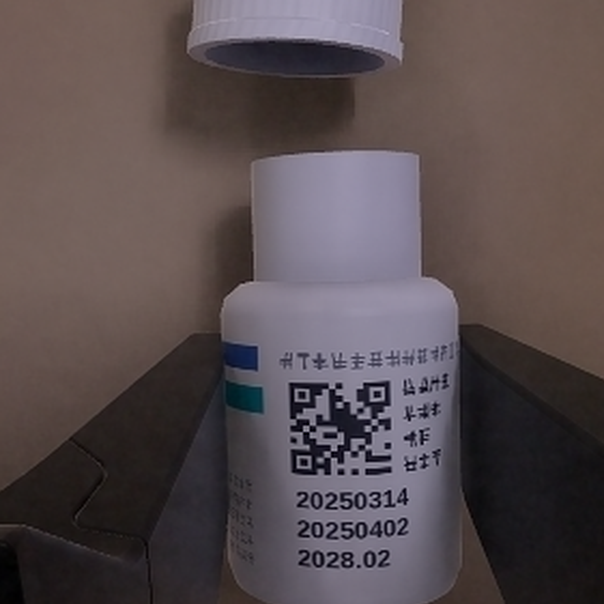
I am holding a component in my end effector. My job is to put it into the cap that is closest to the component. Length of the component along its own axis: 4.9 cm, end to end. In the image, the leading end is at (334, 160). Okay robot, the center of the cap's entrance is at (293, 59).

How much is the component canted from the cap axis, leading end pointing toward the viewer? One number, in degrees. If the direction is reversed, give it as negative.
-1
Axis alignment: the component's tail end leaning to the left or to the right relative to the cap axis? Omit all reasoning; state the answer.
Right
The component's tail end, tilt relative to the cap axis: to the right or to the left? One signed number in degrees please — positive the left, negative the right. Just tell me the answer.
-5
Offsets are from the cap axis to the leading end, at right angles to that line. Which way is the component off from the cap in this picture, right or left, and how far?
Right, 5.4 mm
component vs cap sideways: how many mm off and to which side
5.4 mm, right
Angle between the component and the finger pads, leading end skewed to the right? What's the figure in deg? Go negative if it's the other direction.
0
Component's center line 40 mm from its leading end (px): (342, 506)
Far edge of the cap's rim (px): (295, 74)
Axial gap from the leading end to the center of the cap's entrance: 11.5 mm
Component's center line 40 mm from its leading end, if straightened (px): (311, 502)
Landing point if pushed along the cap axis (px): (341, 56)
